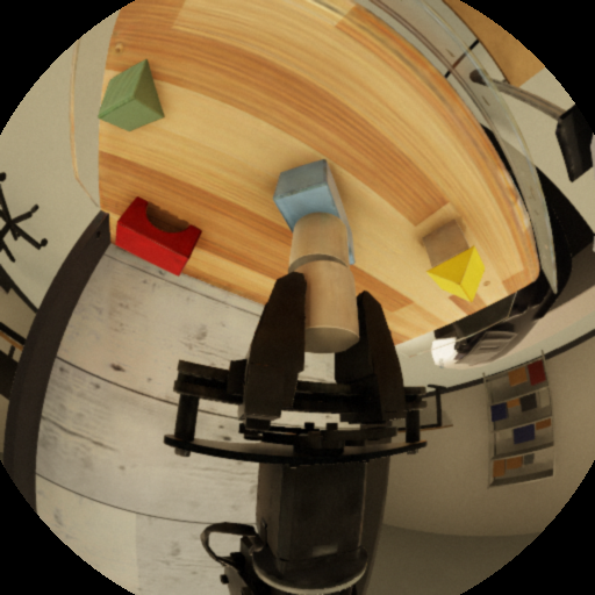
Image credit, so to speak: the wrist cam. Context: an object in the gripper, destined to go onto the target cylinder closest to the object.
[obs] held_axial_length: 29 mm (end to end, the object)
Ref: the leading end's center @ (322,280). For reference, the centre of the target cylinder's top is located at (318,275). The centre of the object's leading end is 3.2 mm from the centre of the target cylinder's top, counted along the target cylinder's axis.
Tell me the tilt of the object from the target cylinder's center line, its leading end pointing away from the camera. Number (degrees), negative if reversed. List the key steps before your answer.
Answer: If it were straight, the object would be seen about 53° from end-on
It's seen about 54° from end-on
Its rear end leans 54 - 53 = 1° further from the camera, so its leading end points nearer to the camera
=> -1

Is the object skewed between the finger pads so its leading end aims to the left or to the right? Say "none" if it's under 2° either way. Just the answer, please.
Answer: none

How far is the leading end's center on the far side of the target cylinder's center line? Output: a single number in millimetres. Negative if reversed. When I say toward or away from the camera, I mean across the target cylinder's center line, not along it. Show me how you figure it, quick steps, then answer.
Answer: Leading end at (322,280), target cylinder at (318,275)
Gap along the axis ≈ 3.2 mm
Pushed straight on, it lands at (322,275)
Its miss has a component of 0.4 px nearer to the camera
Scale that way ≈ 1.34 px/mm
Offset = 0.4 / 1.34 = 0.3 mm
=> -0.3

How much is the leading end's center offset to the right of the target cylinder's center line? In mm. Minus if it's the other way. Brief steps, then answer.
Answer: Leading end at (322,280), target cylinder at (318,275)
Gap along the axis ≈ 3.2 mm
Pushed straight on, it lands at (322,275)
Its miss has a component of 3.9 px to the right
Scale that way ≈ 2.19 px/mm
Offset = 3.9 / 2.19 = 1.8 mm
=> 1.8

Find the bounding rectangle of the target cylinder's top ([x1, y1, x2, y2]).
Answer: [287, 254, 349, 292]

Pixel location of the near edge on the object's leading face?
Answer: (323,259)

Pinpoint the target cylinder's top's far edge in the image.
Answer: (318,292)

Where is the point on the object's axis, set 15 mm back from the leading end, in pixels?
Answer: (322,310)

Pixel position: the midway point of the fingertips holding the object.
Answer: (323,295)

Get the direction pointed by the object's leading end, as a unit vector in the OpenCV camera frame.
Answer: [0.05, -0.85, 0.53]

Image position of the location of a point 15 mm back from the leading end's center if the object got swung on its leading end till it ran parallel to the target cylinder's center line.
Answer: (321,309)
